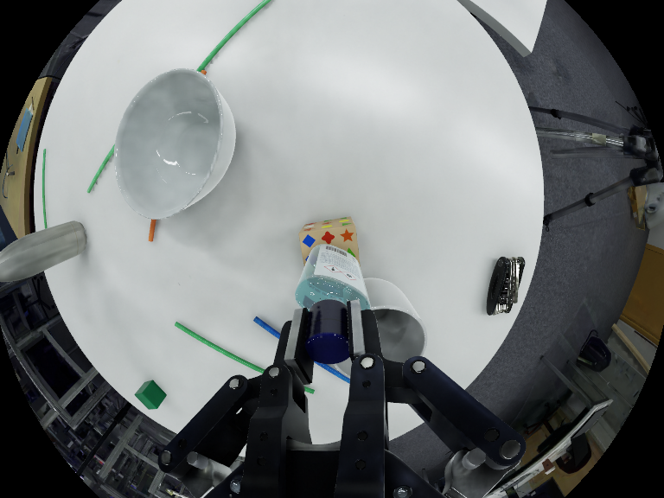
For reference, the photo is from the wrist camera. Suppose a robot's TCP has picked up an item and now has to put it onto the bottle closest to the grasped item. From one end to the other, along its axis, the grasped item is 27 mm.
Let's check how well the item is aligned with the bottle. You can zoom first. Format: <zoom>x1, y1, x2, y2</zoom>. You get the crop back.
<zoom>270, 270, 370, 370</zoom>
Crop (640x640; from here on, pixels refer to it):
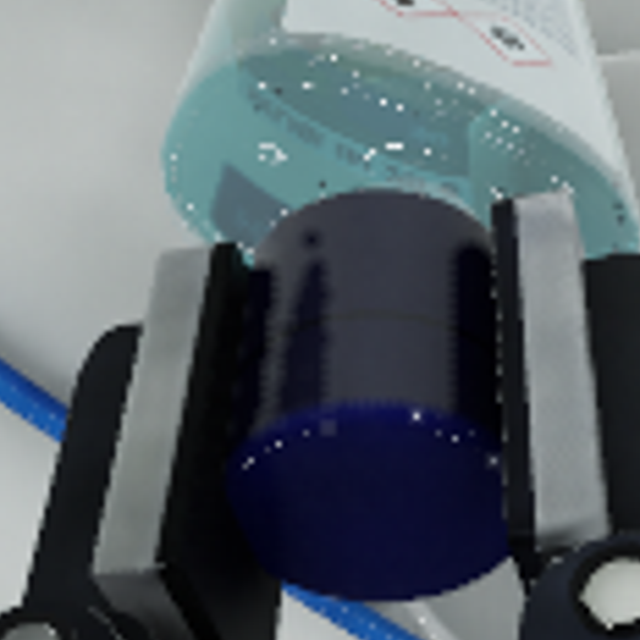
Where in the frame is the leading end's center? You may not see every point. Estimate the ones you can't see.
[381, 289]
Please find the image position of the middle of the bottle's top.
[405, 251]
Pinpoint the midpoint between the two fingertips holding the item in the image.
[382, 309]
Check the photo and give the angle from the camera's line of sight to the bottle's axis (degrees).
29.5
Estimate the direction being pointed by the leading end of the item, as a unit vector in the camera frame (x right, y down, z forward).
[0.01, -0.44, 0.90]
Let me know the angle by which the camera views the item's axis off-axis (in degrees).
42.4
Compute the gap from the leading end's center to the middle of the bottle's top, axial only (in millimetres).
6.5
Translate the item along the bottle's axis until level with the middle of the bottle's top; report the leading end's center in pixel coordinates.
[383, 254]
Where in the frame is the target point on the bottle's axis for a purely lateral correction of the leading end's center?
[404, 286]
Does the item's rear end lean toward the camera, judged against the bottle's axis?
no
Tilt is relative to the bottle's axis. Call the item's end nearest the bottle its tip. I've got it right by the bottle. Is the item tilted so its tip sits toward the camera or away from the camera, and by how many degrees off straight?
Tip toward the camera, 11.5°
